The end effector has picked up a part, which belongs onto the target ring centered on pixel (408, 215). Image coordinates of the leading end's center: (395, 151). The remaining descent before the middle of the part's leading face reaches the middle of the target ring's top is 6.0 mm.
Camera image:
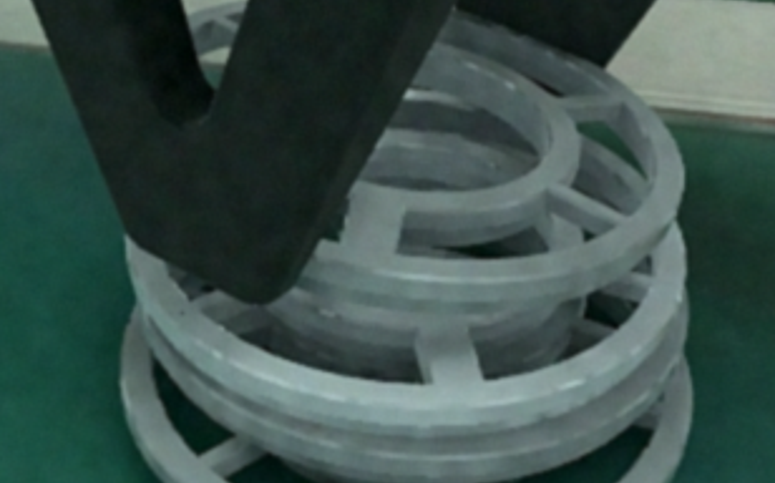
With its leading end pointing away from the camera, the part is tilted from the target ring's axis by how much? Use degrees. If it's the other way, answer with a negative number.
-1

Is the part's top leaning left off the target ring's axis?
No

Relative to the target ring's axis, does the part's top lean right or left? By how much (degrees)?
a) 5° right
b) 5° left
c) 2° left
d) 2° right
a

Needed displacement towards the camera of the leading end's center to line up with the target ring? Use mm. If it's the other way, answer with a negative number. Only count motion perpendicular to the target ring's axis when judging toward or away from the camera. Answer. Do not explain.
1

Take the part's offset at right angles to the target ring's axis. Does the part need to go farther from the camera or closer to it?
Closer to the camera, by 1 mm.

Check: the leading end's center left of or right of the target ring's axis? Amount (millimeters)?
Left, 2 mm

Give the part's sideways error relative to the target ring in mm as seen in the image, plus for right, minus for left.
-2 mm

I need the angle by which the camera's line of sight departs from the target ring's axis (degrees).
57°

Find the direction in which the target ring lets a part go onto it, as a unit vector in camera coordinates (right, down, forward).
[-0.08, 0.88, 0.48]

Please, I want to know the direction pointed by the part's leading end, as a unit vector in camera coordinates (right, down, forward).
[-0.16, 0.87, 0.46]

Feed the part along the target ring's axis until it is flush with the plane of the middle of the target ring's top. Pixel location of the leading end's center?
(391, 205)
